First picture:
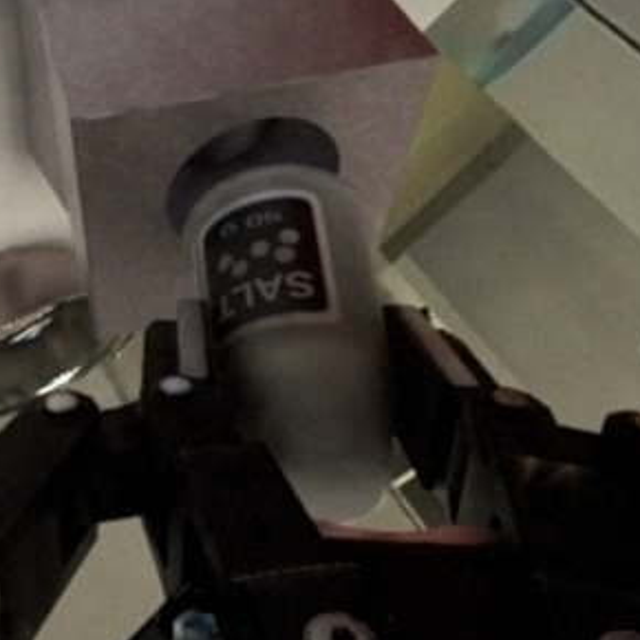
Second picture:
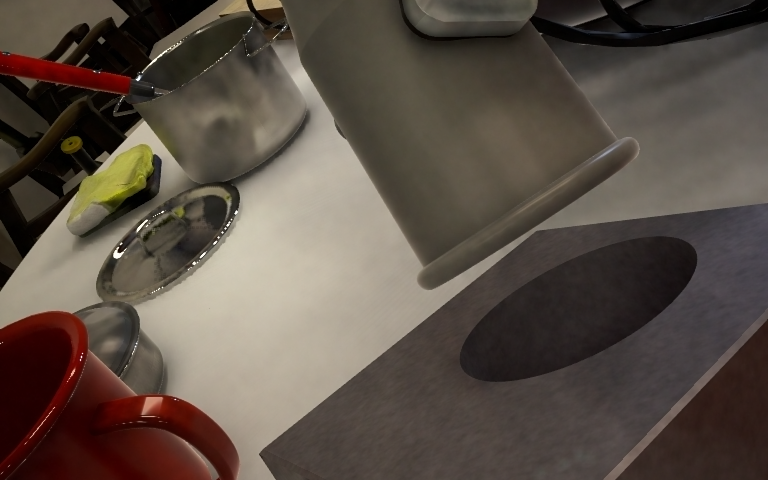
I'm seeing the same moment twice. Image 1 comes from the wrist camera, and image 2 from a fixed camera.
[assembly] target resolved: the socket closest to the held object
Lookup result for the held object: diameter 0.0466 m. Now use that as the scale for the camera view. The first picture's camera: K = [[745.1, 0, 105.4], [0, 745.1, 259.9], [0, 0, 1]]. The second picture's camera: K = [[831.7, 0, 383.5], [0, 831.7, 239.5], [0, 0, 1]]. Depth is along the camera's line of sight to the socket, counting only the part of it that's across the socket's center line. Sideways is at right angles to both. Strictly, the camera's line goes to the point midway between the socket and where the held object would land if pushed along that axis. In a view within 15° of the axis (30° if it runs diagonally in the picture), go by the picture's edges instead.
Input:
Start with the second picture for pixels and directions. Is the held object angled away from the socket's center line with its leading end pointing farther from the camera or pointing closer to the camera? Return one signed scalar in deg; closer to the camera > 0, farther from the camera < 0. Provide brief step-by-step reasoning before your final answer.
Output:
If it were straight, the held object would be seen about 75° from end-on
It's seen about 88° from end-on
Its back end leans 88 - 75 = 13° farther from the camera, so its leading end points closer to the camera
Final answer: +13
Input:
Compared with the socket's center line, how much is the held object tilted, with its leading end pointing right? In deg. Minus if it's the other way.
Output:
+5
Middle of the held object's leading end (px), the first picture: (275, 233)
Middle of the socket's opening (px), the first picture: (253, 189)
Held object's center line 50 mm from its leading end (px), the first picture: (300, 404)
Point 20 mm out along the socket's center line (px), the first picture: (279, 244)
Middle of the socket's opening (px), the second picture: (572, 304)
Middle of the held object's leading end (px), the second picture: (532, 225)
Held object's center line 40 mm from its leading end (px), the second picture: (412, 45)
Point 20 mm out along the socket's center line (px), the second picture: (522, 212)
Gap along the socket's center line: 16.9 mm
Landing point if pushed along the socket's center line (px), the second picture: (574, 302)
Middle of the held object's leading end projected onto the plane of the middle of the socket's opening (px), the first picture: (253, 188)
